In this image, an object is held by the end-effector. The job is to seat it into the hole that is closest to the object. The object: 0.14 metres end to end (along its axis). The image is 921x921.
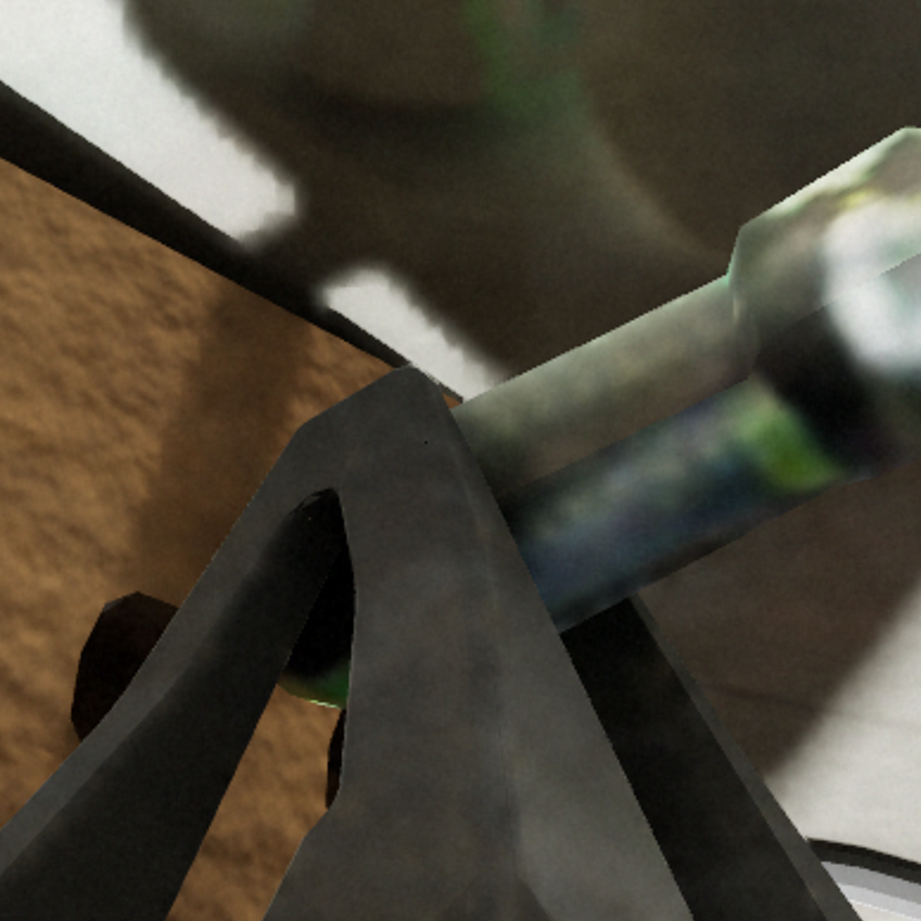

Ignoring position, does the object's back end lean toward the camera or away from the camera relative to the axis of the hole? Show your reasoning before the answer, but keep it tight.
If it were straight, the object would be seen about 43° from end-on
It's seen about 53° from end-on
Its back end leans 53 - 43 = 10° away from the camera, so its leading end points toward the camera
Answer: away

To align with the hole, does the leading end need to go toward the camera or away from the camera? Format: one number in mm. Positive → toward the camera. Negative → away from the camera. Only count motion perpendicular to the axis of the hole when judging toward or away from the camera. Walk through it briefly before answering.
Leading end at (291, 635), hole at (164, 698)
Gap along the axis ≈ 24.3 mm
Pushed straight in, it lands at (154, 707)
Its miss has a component of 12.3 px toward the camera
Scale that way ≈ 7.42 px/mm
Offset = 12.3 / 7.42 = 1.7 mm
Answer: -1.7

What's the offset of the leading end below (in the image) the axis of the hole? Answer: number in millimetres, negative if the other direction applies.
0.4

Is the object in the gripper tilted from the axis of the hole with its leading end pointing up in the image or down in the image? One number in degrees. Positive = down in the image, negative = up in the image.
1
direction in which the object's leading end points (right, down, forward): [-0.69, 0.48, 0.54]
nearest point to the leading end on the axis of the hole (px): (300, 625)
